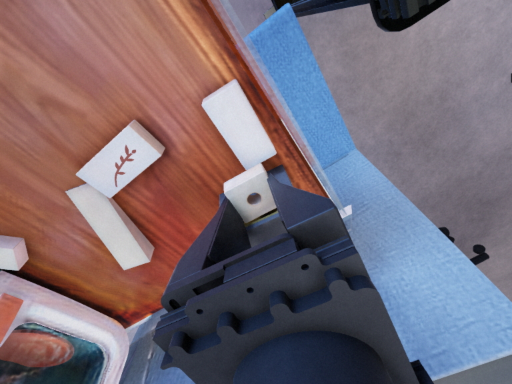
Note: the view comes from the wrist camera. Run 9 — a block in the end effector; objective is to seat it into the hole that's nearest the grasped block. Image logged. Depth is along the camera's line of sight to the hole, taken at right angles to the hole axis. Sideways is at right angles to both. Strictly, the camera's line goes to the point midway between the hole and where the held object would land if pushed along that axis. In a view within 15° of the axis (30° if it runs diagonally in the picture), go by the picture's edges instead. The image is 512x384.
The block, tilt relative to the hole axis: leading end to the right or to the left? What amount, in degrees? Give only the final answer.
Right, 0.5°
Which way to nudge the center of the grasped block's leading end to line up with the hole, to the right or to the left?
Left
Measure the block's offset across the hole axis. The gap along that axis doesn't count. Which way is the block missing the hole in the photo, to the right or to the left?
It's missing it to the right.
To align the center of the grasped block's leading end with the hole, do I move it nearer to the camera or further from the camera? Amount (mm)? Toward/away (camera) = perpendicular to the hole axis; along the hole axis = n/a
Further, 2.9 mm
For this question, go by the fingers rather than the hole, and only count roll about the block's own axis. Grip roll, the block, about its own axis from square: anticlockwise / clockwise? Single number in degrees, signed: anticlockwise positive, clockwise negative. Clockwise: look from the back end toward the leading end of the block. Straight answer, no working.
2.8
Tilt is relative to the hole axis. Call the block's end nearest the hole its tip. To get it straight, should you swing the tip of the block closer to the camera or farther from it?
farther
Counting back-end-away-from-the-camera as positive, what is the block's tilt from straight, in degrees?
4.6 degrees
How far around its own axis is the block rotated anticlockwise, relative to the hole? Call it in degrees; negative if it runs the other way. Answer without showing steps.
2.5
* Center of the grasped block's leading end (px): (262, 208)
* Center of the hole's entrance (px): (254, 213)
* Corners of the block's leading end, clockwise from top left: (243, 212), (279, 194), (283, 204), (245, 224)
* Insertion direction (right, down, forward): [0.43, 0.72, 0.54]
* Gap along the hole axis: 1.5 mm
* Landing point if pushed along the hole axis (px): (263, 210)
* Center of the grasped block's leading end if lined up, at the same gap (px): (253, 211)
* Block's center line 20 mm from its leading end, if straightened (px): (250, 189)
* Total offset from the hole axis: 7.5 mm
